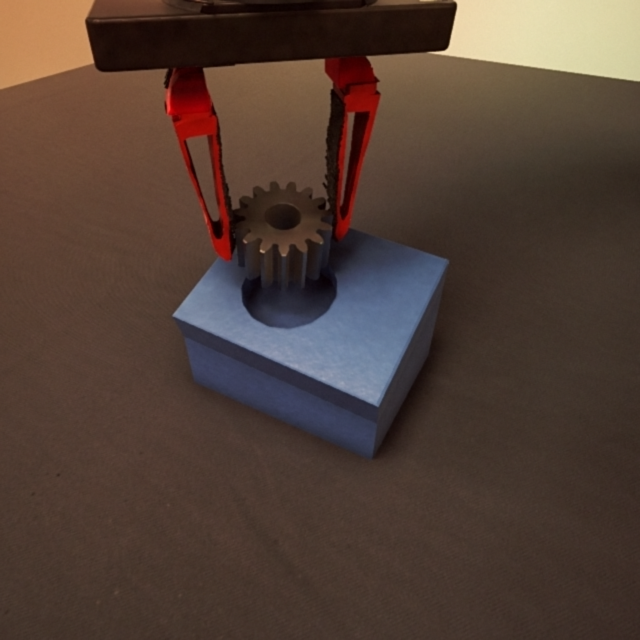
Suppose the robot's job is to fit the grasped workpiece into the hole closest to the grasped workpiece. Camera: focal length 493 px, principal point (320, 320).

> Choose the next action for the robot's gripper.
Swing the grasped workpiece's back end 8.0 degrees left and 3.0 degrees farther from the camera, pivoting on its leading end. Shift the grasped workpiece 14.3 mm closer to the camera. Then slide it straight in.
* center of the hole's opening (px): (289, 287)
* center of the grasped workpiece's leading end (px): (282, 254)
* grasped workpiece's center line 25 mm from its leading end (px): (283, 216)
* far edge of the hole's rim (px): (281, 251)
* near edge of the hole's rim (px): (297, 327)
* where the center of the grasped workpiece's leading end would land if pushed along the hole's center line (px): (284, 264)
